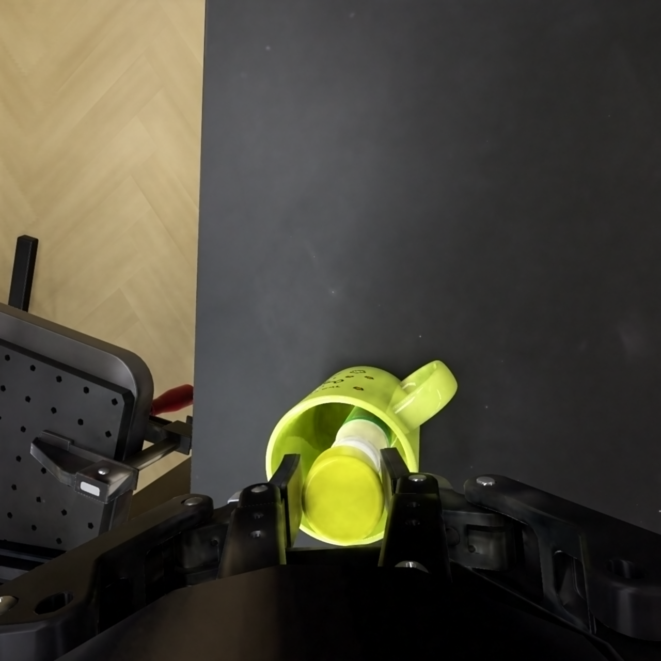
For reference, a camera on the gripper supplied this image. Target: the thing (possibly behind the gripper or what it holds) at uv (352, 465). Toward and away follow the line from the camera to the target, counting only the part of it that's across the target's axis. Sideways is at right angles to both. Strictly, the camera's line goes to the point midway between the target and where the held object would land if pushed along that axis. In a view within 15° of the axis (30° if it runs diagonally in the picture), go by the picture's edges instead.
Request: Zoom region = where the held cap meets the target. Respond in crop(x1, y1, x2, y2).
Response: crop(280, 400, 430, 550)
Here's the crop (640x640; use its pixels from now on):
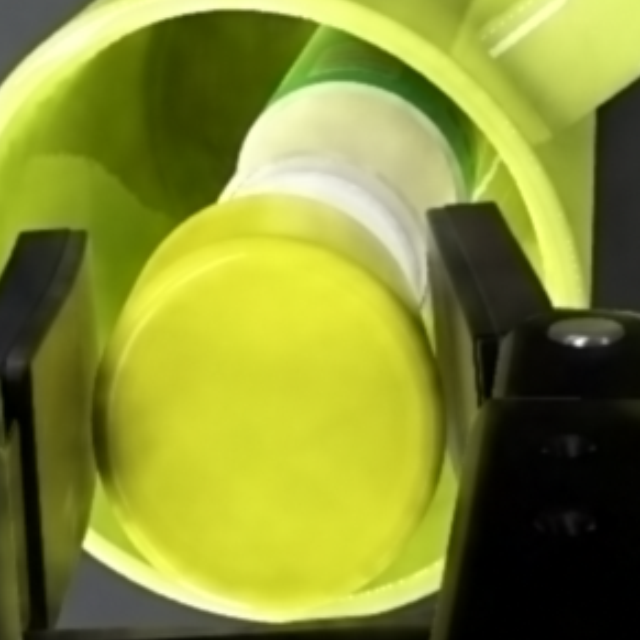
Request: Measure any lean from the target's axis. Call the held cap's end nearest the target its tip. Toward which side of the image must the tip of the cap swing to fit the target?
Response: Right
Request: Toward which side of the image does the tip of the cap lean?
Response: Left
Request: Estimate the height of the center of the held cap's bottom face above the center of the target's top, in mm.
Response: 20.1 mm
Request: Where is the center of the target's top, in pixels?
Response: x=310, y=281
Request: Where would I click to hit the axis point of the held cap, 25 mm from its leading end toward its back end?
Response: x=268, y=412
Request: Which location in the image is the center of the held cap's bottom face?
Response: x=273, y=349
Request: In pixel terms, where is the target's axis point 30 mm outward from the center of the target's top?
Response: x=250, y=415
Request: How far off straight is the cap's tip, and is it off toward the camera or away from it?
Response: 18°, away from the camera
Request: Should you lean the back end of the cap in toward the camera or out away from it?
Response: away
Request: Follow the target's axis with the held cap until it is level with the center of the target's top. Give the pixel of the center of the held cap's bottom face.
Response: x=311, y=265
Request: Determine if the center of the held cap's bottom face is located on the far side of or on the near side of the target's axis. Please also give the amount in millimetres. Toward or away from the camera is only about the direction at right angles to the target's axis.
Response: Near side, 1.7 mm
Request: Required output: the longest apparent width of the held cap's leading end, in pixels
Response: 319 px
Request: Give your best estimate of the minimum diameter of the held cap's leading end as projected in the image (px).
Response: 300 px
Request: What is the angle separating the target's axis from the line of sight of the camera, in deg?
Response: 27°
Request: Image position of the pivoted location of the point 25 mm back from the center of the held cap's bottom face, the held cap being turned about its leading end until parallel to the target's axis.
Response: x=212, y=483
